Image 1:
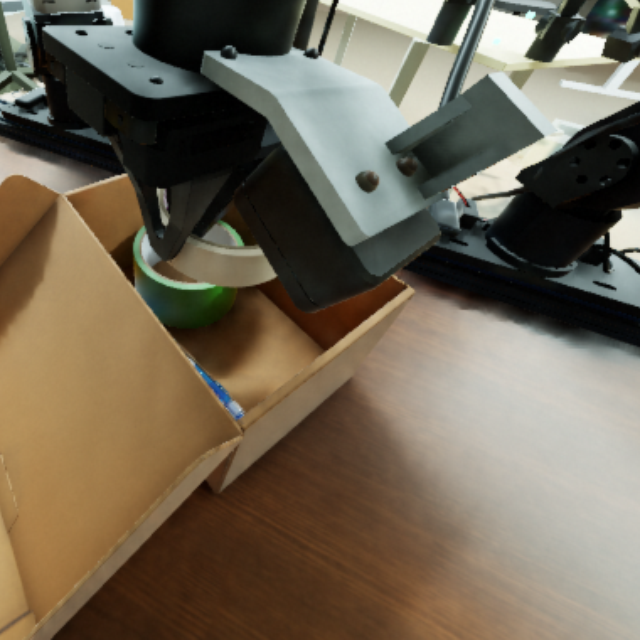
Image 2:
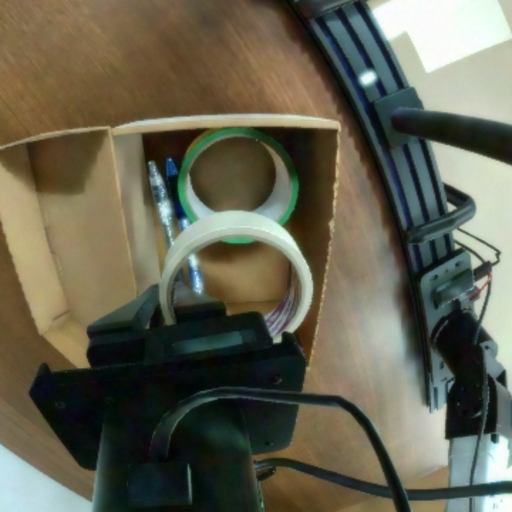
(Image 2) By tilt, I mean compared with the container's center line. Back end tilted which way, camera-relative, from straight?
Away from the camera.

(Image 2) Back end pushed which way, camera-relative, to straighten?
Toward the camera.

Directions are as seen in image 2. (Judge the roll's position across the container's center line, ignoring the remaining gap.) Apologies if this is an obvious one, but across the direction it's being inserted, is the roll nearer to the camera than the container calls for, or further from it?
further

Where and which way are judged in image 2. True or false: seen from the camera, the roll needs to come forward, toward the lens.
True
